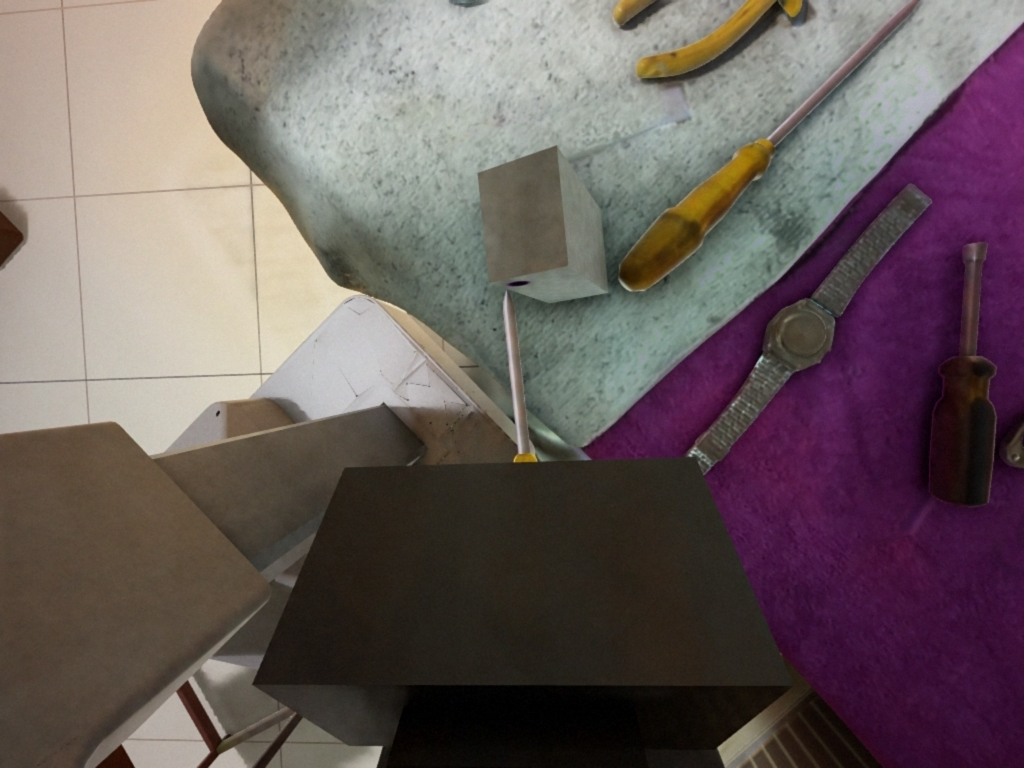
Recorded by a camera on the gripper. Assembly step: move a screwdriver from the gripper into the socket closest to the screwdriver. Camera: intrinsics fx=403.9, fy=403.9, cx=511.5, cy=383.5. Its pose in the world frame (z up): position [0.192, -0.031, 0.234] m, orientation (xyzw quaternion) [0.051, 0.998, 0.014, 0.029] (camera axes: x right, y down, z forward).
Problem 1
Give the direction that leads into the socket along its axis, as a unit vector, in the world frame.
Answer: [0.00, -1.00, 0.00]
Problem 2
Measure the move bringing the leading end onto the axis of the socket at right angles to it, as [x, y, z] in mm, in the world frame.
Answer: [-5.3, 0.0, 1.5]
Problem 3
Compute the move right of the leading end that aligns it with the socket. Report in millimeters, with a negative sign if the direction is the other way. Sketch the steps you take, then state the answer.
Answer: Leading end at (506, 290), socket at (518, 283)
Gap along the axis ≈ 1.8 mm
Pushed straight in, it lands at (506, 285)
Its miss has a component of 12.2 px left
Scale that way ≈ 2.34 px/mm
Offset = 12.2 / 2.34 = 5.2 mm
Final answer: 5.2
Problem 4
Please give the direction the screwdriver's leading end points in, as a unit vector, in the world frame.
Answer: [0.01, -0.99, -0.10]
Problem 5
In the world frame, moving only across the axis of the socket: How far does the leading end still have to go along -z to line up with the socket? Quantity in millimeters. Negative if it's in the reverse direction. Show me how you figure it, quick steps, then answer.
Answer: Move right ≈ 5.2 mm, along [-1.00, 0.00, -0.03]
Move farther from the camera ≈ -1.7 mm, along [0.03, 0.00, -1.00]
z: 5.2 × -0.03 + -1.7 × -1.0 = 1.5 mm
Final answer: -1.5
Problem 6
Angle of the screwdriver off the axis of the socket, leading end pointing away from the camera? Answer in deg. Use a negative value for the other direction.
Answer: 6
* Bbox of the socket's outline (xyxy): [508, 281, 528, 286]
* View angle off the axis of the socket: 78°
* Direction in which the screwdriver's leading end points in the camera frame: [-0.10, -0.99, 0.08]
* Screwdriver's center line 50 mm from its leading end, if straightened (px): (518, 405)
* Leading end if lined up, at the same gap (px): (519, 288)
